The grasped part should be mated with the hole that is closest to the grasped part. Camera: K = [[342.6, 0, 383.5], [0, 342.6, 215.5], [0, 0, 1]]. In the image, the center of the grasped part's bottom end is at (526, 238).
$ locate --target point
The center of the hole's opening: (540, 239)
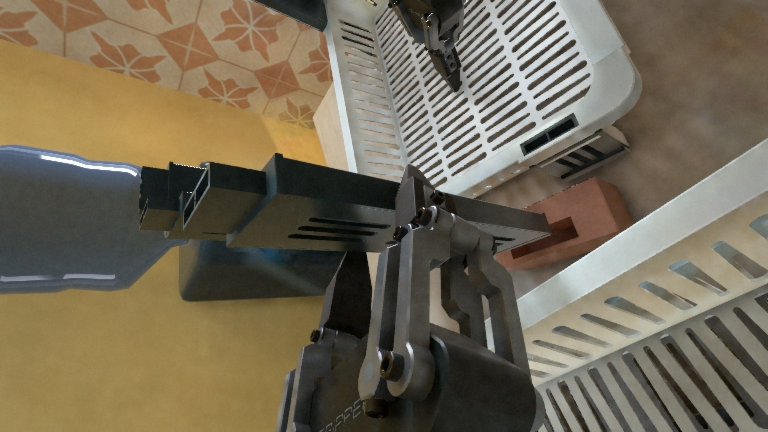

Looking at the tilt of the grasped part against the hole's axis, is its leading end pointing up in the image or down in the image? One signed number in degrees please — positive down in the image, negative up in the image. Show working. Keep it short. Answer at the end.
Leading end at (526, 238)
50 mm back along its center line: (489, 233)
If it were straight, that would be at (488, 233)
The difference has a component of 0.4 px down in the image
At about 1.46 px/mm, that's 0.4 / 1.46 = 0.3 mm
Its back end leans asin(0.3 / 50) = 0° that way
So: 0
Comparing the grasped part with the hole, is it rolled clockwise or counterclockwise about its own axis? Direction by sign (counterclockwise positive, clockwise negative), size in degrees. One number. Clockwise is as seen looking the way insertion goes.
0
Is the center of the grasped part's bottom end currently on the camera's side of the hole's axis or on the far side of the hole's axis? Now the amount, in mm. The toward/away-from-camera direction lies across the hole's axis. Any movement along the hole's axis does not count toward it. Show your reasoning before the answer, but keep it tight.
Leading end at (526, 238), hole at (540, 239)
Gap along the axis ≈ 16.6 mm
Pushed straight in, it lands at (536, 239)
Its miss has a component of 3.5 px away from the camera
Scale that way ≈ 1.22 px/mm
Offset = 3.5 / 1.22 = 2.9 mm
So: Far side, 2.9 mm
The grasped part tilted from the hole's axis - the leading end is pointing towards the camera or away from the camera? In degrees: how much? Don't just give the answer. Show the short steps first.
If it were straight, the grasped part would be seen about 29° from end-on
It's seen about 28° from end-on
Its back end leans 29 - 28 = 1° towards the camera, so its leading end points away from the camera
So: Away, 1°
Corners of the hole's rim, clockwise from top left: (507, 240), (570, 216), (578, 236), (513, 259)
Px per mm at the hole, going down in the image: 1.2
